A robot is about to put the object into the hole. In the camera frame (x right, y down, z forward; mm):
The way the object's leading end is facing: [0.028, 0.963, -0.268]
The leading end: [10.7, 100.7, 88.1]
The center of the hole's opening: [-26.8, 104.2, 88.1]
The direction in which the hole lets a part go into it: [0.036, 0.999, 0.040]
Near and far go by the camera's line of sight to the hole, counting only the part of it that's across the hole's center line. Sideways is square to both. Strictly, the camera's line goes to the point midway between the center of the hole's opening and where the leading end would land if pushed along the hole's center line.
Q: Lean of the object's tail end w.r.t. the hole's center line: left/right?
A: right
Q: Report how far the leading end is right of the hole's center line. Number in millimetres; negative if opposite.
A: 37.3
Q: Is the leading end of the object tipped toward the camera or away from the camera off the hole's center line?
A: toward
